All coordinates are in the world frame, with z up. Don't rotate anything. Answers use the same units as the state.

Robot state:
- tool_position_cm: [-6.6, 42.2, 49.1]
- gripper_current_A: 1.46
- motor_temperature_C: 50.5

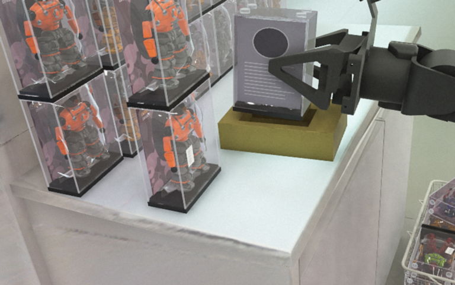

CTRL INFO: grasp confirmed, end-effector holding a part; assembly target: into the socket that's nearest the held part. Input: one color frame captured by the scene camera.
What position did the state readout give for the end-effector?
[-6.6, 42.2, 49.1]
